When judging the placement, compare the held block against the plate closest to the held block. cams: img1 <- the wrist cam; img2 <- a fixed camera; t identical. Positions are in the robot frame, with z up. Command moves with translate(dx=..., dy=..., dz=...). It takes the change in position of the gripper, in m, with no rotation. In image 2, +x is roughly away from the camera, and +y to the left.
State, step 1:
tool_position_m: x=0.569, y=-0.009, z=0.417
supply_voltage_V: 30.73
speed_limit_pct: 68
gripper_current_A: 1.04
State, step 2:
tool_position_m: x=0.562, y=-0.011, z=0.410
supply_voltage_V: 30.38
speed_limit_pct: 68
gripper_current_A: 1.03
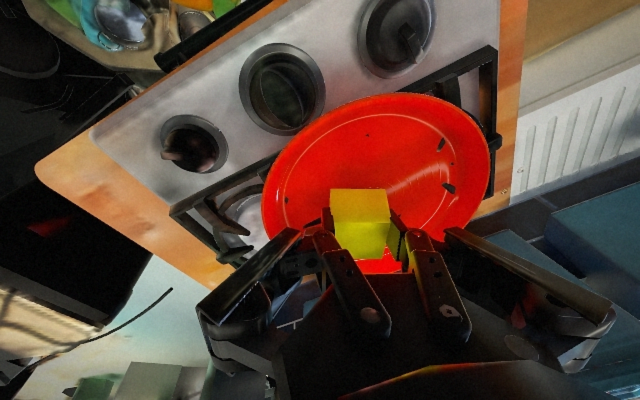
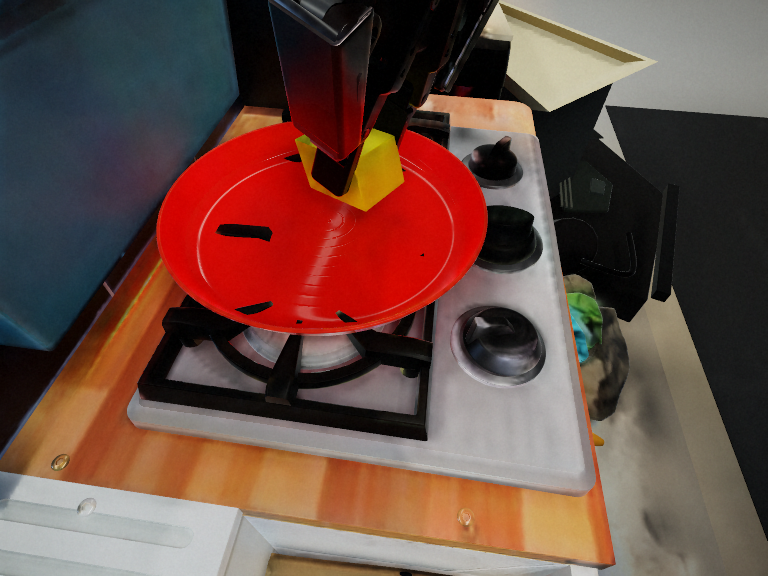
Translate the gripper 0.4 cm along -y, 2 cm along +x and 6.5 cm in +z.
translate(dx=0.020, dy=-0.004, dz=0.065)
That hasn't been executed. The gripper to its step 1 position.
translate(dx=0.007, dy=0.002, dz=0.007)
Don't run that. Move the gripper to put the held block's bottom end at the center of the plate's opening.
translate(dx=-0.009, dy=0.018, dz=-0.003)
